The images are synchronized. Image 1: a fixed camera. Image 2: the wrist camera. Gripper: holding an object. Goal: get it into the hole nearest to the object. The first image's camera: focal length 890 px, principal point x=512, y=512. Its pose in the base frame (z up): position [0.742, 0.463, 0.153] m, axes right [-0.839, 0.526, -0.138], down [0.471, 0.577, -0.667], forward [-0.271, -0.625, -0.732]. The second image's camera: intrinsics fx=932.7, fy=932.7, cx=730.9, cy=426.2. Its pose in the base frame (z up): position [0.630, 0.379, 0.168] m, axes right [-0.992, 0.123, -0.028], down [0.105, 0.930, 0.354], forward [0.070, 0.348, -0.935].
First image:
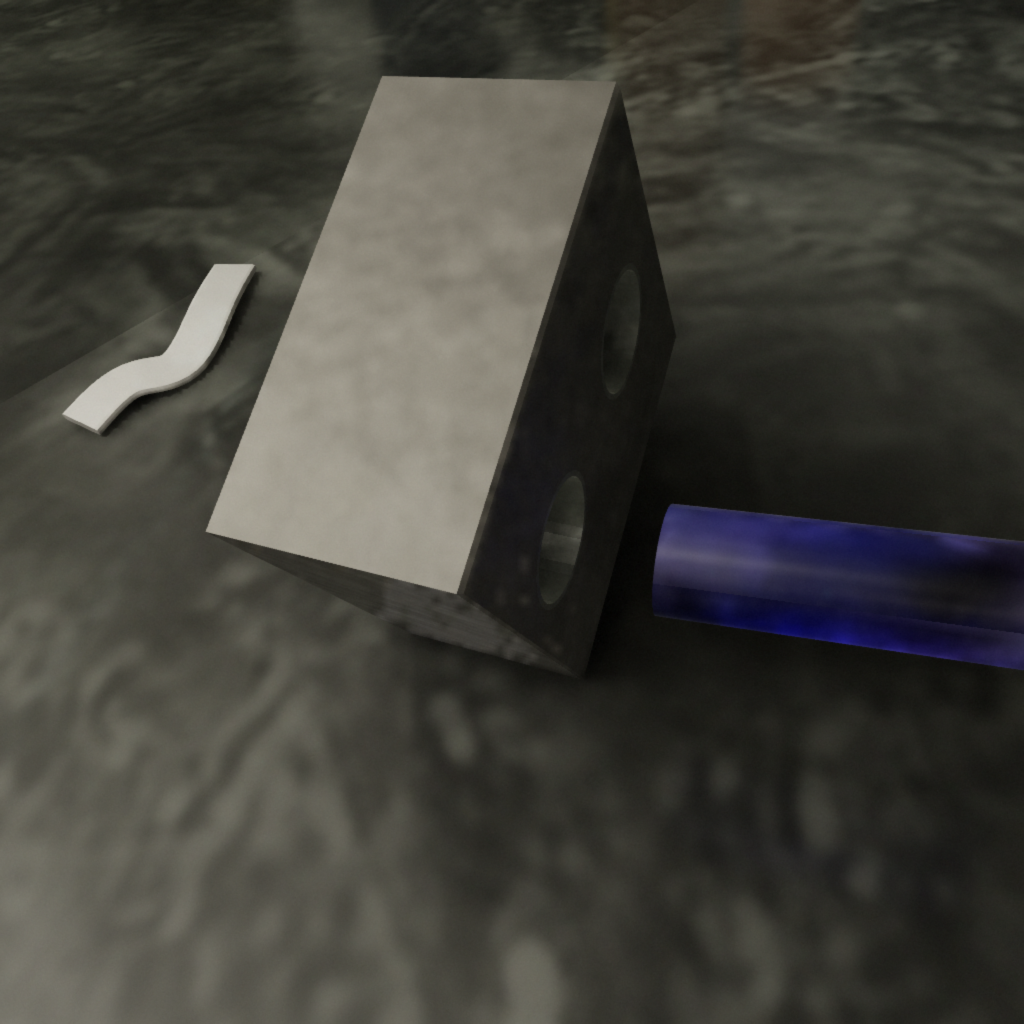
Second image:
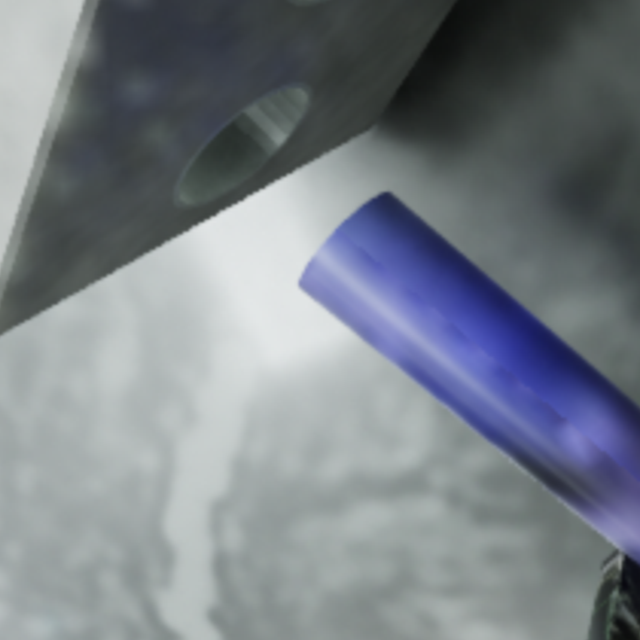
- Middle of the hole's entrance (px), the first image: x=562, y=540
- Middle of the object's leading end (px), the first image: x=661, y=559
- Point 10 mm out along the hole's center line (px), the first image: x=622, y=553
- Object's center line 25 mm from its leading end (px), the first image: x=831, y=577
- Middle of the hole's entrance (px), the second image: x=245, y=146
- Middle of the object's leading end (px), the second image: x=343, y=238
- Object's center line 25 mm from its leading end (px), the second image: x=491, y=358
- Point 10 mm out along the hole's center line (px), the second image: x=305, y=204
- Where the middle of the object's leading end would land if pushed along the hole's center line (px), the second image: x=245, y=145
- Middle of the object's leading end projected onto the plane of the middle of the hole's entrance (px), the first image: x=563, y=538

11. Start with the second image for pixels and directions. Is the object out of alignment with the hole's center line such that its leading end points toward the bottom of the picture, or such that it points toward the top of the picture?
Down

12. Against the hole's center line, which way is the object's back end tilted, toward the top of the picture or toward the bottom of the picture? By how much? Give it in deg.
Up, 5°

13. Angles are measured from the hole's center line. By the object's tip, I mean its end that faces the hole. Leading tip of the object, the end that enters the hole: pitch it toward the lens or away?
Toward the lens

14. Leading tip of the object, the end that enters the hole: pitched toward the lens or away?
Away

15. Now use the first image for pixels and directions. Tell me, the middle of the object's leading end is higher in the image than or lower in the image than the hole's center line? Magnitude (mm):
0 mm
